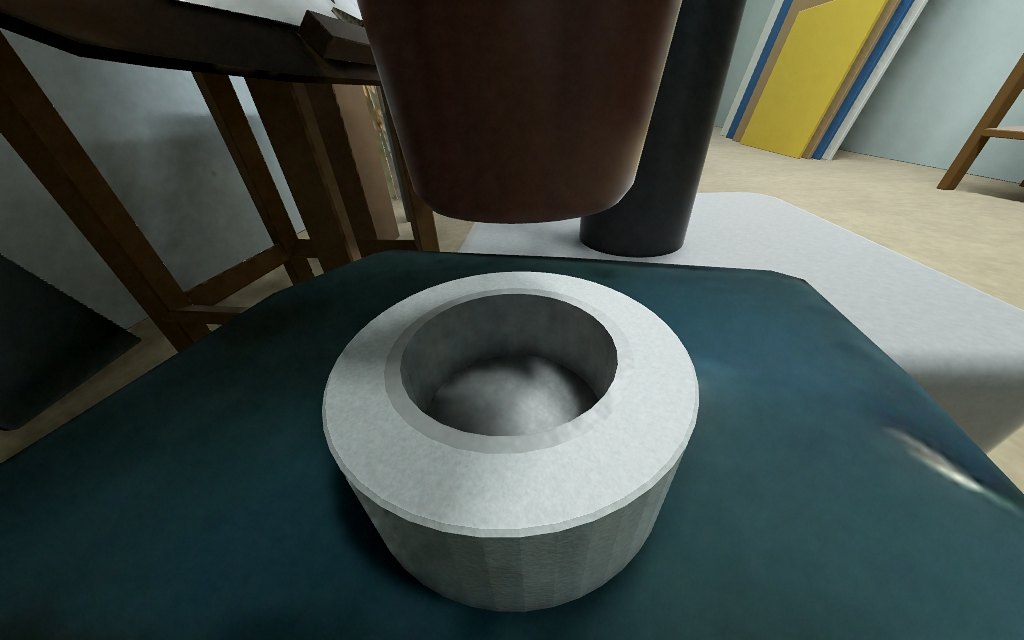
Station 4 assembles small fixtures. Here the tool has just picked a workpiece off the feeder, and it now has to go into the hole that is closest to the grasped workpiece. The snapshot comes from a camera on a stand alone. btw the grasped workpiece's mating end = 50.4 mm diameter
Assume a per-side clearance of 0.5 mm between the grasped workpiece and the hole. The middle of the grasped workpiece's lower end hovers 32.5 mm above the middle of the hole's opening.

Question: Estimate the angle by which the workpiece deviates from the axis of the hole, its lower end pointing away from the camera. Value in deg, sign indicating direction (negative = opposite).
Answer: 0

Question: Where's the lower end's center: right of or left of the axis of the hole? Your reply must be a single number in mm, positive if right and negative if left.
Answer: 5.0

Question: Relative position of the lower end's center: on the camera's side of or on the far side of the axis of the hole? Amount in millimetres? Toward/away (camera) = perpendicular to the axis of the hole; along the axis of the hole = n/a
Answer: Far side, 13.1 mm

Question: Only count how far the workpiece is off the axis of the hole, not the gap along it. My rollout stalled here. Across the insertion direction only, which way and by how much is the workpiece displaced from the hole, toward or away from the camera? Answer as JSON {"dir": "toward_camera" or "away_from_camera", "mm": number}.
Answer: {"dir": "away_from_camera", "mm": 13.1}
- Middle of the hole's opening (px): (508, 346)
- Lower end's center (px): (522, 193)
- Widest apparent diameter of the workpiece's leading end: 203 px
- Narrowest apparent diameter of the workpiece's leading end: 50 px
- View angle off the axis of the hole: 51°
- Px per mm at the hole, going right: 4.1
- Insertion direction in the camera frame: [0.05, 0.82, 0.56]
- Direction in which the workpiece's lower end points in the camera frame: [0.04, 0.83, 0.56]
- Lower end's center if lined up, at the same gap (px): (499, 212)
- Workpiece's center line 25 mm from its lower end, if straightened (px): (518, 48)
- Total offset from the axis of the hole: 14.0 mm
